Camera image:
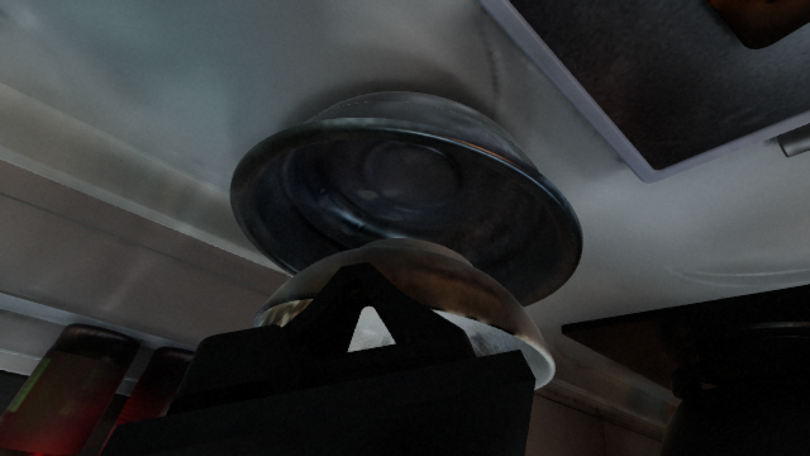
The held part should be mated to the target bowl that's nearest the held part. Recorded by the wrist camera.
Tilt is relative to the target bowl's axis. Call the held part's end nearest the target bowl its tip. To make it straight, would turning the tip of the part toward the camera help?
Yes
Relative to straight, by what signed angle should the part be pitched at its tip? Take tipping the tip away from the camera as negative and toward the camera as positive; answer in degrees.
+3°
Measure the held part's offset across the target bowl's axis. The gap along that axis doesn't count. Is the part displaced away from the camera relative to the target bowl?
Yes
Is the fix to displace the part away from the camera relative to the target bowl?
No
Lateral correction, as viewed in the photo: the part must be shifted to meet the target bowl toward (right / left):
Left
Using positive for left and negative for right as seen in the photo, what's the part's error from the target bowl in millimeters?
-12.3 mm
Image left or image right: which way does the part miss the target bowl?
Image right
